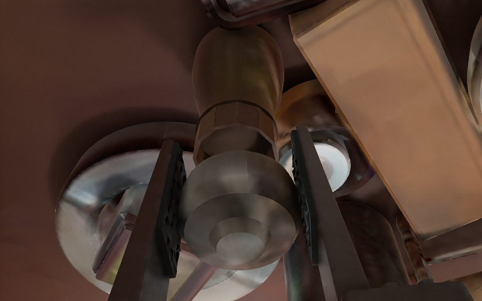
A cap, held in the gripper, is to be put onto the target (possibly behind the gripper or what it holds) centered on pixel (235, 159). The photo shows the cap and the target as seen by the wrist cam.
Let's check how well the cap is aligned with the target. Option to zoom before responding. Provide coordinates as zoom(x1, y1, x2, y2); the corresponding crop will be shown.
zoom(100, 40, 330, 270)
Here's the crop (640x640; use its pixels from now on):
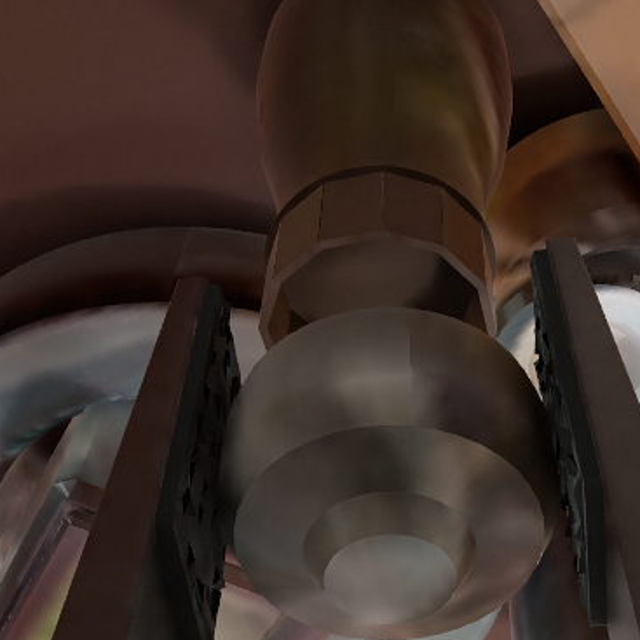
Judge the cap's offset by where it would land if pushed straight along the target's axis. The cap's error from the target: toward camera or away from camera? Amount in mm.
Toward camera, 6.3 mm.
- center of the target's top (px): (377, 331)
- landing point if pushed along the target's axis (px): (389, 298)
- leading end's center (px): (387, 429)
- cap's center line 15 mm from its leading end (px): (388, 511)
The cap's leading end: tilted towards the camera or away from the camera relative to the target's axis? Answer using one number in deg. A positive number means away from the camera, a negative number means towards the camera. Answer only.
-1
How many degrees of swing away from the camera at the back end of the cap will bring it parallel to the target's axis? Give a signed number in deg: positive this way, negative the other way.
-1
